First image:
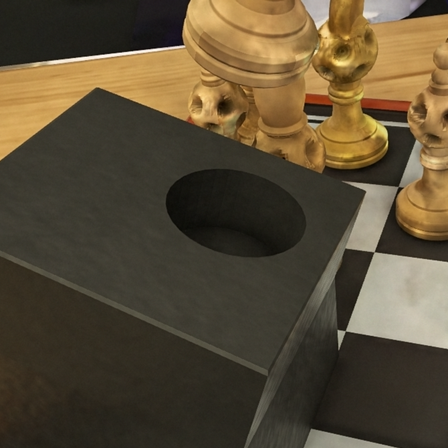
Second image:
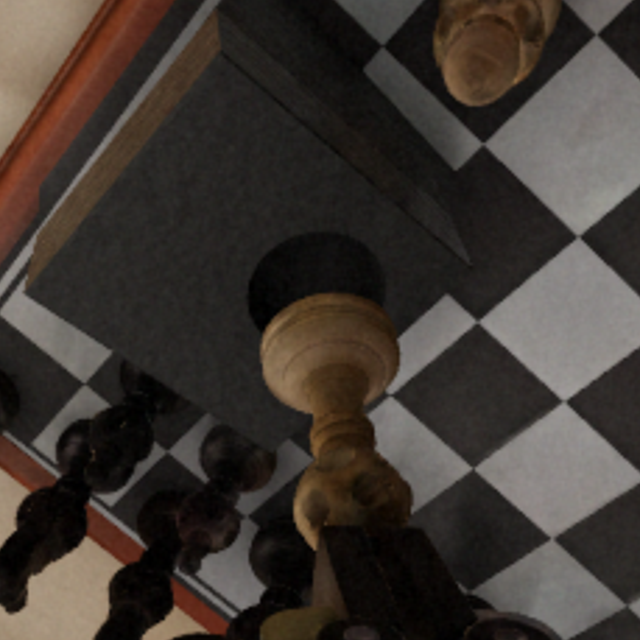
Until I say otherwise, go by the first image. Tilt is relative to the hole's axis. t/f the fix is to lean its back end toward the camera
false

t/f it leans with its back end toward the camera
true

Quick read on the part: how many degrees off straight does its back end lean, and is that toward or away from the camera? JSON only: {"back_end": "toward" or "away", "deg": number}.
{"back_end": "toward", "deg": 8}

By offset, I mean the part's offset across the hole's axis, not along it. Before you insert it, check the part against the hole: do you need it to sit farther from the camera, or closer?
Closer

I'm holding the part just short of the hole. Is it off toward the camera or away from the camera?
It's off away from the camera.

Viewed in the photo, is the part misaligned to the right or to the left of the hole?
Left

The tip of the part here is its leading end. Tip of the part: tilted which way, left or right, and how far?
3° to the left
